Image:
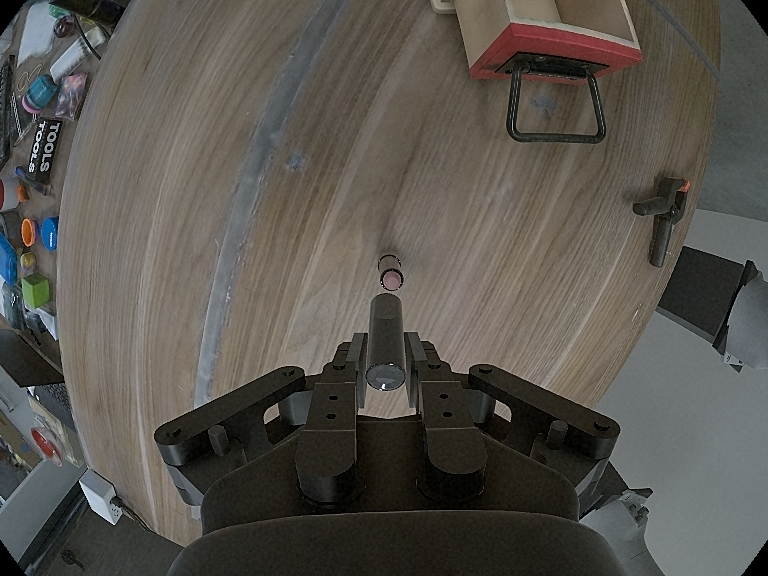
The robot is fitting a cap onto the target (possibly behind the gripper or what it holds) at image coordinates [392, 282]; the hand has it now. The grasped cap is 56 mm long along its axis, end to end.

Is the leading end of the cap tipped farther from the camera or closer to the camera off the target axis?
closer

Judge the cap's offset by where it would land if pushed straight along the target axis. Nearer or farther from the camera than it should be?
farther

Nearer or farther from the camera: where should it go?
nearer

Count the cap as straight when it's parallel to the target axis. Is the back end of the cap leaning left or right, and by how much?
Left, 4°

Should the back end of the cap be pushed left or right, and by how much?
Right, 4°

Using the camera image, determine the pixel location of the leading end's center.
[386, 306]

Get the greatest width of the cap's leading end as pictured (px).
32 px

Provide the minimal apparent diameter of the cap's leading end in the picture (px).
27 px

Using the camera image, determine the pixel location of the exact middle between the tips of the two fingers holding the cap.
[385, 355]

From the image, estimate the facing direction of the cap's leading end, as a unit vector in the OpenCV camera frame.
[0.01, -0.51, 0.86]

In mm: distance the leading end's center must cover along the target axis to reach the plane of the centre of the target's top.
25 mm

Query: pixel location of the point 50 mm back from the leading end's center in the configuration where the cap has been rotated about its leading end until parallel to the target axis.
[390, 347]

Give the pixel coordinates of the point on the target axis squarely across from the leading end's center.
[394, 295]

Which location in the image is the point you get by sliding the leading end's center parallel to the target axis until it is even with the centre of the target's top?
[384, 293]
